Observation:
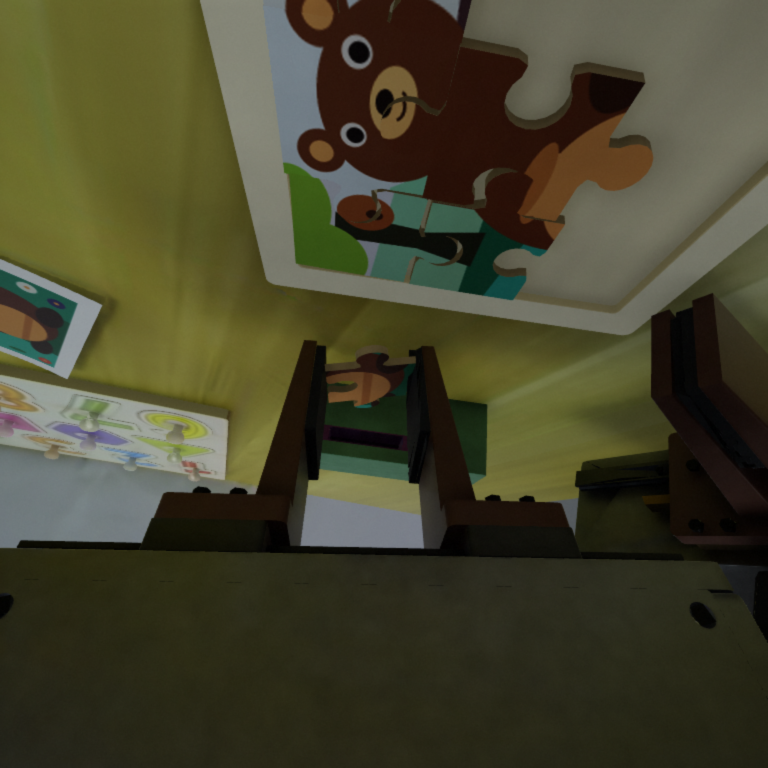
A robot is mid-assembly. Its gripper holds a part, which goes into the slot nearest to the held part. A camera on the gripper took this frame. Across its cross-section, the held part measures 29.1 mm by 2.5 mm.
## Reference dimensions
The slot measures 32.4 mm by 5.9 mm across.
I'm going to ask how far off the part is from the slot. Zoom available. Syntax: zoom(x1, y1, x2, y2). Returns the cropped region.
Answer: zoom(260, 300, 420, 460)
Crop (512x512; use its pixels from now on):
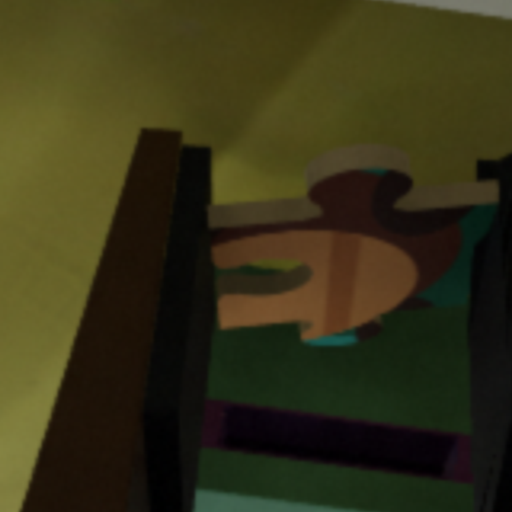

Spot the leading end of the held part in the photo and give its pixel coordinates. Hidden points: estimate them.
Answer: (339, 335)

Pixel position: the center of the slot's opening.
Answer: (339, 441)

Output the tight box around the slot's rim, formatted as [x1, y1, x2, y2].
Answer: [217, 404, 458, 477]

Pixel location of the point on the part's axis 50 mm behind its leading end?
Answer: (361, 156)

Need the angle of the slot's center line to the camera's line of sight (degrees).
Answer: 17 deg

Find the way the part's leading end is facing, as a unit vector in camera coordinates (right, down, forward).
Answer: [-0.08, 0.38, 0.92]

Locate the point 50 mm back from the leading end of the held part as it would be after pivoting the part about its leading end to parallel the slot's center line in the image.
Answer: (373, 147)

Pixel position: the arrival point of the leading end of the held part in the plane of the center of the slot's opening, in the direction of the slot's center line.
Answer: (329, 387)

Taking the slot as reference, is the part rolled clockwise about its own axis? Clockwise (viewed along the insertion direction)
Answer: no

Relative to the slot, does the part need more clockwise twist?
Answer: Yes.

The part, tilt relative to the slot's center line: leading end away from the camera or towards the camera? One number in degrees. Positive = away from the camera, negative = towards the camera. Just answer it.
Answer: 1

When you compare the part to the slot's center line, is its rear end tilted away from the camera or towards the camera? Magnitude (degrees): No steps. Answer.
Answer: towards, 1 deg

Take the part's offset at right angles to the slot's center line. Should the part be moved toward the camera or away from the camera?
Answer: toward the camera

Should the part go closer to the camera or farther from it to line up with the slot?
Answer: Closer

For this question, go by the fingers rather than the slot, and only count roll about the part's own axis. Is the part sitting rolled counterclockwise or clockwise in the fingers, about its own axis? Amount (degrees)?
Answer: counterclockwise, 9 deg
